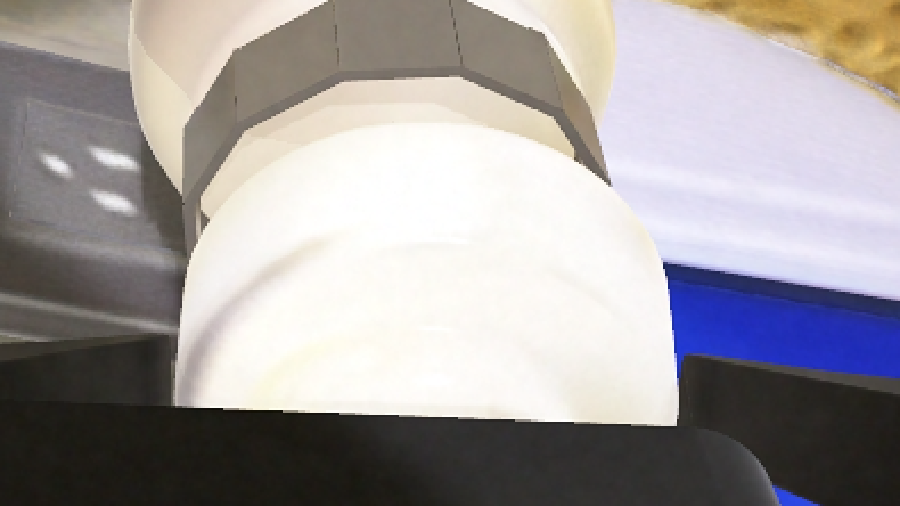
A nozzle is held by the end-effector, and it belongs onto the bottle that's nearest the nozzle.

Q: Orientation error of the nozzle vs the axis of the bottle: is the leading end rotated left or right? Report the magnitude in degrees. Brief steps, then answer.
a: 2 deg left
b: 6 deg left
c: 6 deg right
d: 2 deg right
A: Leading end at (426,312)
10 mm back along its center line: (425,380)
If it were straight, that would be at (435,380)
The difference has a component of 9.6 px left
At about 9.39 px/mm, that's 9.6 / 9.39 = 1.0 mm
Its back end leans asin(1.0 / 10) = 6° that way, so its leading end points right
=> c
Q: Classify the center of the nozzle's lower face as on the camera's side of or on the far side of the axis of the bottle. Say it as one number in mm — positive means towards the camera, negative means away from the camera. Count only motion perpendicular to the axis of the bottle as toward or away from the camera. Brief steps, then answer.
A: Leading end at (426,312), bottle at (397,237)
Gap along the axis ≈ 11.7 mm
Pushed straight on, it lands at (415,240)
Its miss has a component of 5.5 px away from the camera
Scale that way ≈ 6.23 px/mm
Offset = 5.5 / 6.23 = 0.9 mm
=> -0.9
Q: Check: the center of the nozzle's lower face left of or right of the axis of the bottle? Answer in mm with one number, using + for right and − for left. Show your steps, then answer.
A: Leading end at (426,312), bottle at (397,237)
Gap along the axis ≈ 11.7 mm
Pushed straight on, it lands at (415,240)
Its miss has a component of 18.1 px right
Scale that way ≈ 8.62 px/mm
Offset = 18.1 / 8.62 = 2.1 mm
=> 2.1
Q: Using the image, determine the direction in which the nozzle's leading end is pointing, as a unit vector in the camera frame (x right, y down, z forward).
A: [0.04, -0.67, 0.75]
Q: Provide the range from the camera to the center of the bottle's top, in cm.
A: 19.5 cm
